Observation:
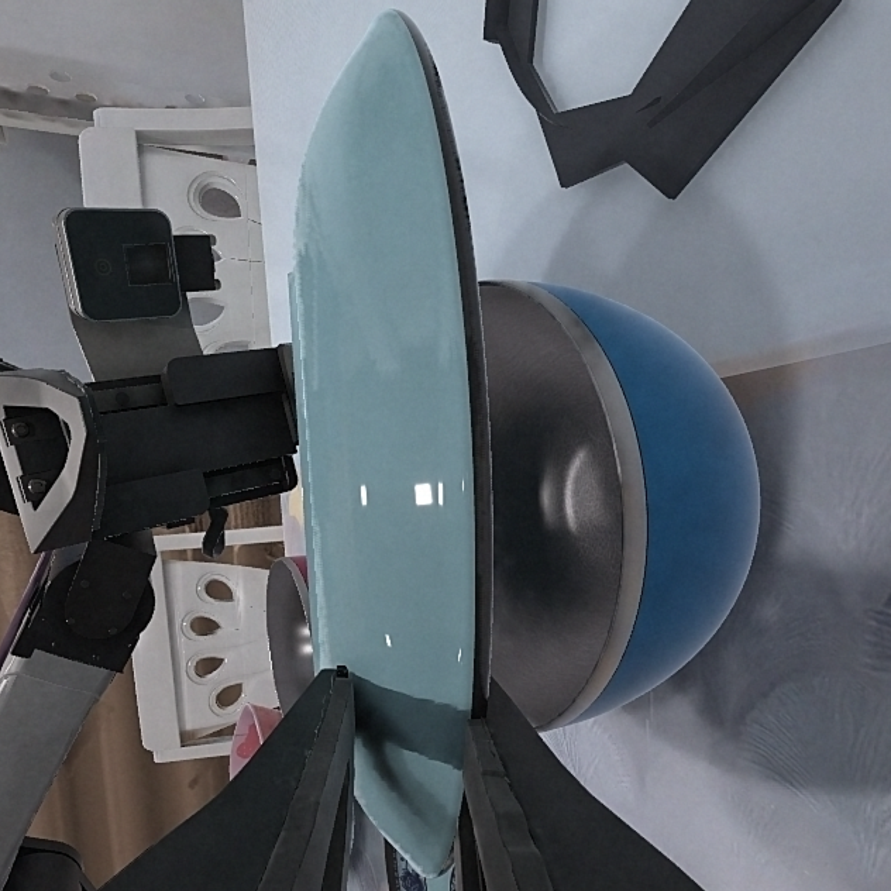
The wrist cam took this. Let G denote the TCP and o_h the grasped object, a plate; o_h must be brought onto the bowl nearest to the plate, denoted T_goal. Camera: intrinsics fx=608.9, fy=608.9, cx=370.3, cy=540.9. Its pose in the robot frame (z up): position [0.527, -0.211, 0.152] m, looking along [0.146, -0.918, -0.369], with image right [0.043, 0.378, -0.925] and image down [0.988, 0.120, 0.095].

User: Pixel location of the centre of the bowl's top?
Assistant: (461, 514)
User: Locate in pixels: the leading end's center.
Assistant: (384, 477)
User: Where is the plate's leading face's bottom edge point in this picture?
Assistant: (404, 817)
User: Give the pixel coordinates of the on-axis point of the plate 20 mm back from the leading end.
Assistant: (306, 481)
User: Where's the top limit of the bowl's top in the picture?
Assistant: (446, 291)
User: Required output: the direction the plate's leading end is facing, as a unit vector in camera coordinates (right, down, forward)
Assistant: [0.99, -0.07, 0.11]
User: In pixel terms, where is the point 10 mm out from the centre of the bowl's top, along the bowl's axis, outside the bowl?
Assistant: (429, 516)
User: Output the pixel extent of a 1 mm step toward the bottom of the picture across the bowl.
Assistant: 3.5
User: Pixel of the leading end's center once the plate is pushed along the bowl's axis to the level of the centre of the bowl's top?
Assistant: (470, 471)
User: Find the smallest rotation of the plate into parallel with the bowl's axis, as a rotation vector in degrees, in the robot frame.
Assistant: [-16, 0, 0]
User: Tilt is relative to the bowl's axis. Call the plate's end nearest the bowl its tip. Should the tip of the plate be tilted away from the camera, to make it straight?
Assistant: Yes
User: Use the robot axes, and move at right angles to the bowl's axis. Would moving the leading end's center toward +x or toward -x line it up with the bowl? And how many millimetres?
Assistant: +x, 11.9 mm
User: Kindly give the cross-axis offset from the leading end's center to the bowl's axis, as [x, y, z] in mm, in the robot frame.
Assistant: [11.9, -5.3, 0.0]
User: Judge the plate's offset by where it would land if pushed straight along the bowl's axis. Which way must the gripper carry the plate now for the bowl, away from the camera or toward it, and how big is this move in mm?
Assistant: Away from the camera, 6.4 mm.
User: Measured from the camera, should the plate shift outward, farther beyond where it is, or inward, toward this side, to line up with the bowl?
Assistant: Outward
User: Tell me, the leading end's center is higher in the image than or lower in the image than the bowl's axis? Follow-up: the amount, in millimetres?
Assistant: Higher, 11.4 mm
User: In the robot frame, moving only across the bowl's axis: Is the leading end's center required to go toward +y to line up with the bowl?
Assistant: No
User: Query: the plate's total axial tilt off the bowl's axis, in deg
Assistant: 15.6°
